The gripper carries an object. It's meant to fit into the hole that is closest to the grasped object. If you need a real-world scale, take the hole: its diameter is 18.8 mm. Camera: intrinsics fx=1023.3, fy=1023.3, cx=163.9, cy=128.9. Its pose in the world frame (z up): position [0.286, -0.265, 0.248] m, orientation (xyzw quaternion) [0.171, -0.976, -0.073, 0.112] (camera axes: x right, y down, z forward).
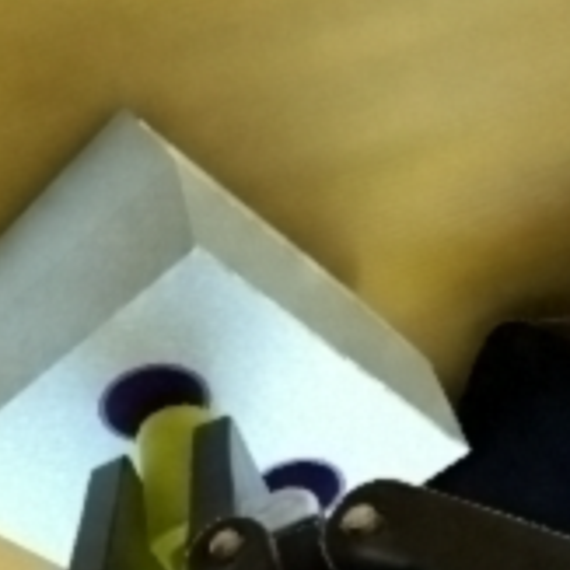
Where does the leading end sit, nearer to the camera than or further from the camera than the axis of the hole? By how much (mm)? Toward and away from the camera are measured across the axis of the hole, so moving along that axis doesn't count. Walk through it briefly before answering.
Leading end at [179, 434], hole at [155, 404]
Gap along the axis ≈ 3.4 mm
Pushed straight in, it lands at [176, 420]
Its miss has a component of 19.3 px further from the camera
Scale that way ≈ 3.63 px/mm
Offset = 19.3 / 3.63 = 5.3 mm
So: 5.3 mm further
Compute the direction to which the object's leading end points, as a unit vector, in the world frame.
[0.07, -0.37, -0.93]
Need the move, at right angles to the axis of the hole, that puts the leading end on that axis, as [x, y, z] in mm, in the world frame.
[5.7, -2.4, 1.5]
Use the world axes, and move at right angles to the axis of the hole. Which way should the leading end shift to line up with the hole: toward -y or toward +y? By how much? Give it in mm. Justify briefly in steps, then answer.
Move to the right ≈ -3.6 mm, along [-0.86, -0.49, 0.12]
Move further from the camera ≈ -5.3 mm, along [-0.50, 0.79, -0.36]
y: -3.6 × -0.49 + -5.3 × 0.79 = -2.4 mm
So: 2.4 mm -y
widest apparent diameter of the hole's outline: 101 px
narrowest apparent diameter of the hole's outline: 69 px
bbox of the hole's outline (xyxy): [104, 368, 204, 438]
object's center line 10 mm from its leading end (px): [186, 477]
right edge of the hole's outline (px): [204, 395]
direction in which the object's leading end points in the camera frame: [-0.12, -0.53, 0.84]
